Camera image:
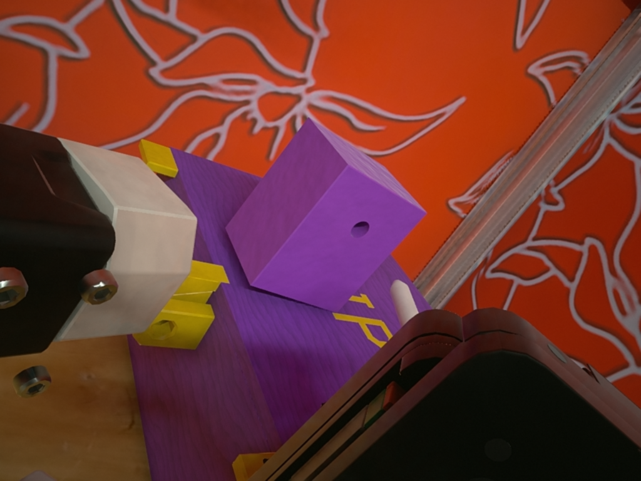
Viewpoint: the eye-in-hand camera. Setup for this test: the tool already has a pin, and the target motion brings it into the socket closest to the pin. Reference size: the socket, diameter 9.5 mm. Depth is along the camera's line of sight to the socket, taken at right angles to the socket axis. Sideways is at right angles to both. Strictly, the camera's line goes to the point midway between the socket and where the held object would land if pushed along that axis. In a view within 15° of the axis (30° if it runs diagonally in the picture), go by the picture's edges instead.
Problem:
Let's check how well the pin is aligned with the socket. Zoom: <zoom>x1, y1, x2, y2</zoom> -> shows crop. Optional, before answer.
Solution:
<zoom>340, 190, 480, 330</zoom>
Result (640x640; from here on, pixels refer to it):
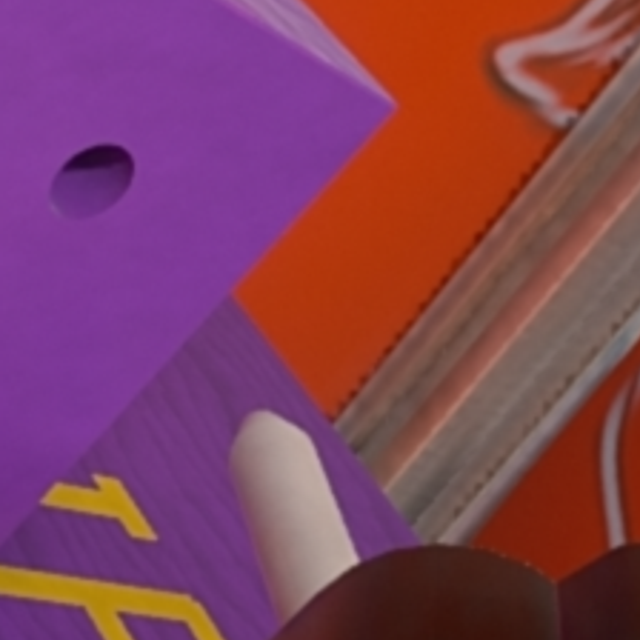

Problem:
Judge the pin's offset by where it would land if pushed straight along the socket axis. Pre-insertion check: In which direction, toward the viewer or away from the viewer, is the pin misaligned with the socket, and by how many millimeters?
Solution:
Away from the viewer, 7 mm

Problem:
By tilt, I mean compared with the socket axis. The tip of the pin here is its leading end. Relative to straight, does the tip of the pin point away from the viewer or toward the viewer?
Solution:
away

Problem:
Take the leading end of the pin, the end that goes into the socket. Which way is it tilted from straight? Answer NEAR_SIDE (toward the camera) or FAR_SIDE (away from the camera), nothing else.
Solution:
FAR_SIDE

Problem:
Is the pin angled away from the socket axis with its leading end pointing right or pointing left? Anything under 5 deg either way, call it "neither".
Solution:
right

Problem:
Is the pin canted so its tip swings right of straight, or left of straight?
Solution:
Right
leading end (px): [259, 426]
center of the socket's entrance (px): [92, 182]
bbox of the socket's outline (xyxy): [49, 144, 134, 219]
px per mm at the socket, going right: 10.0
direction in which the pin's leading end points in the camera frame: [-0.05, -0.44, 0.89]
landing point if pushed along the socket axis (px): [113, 226]
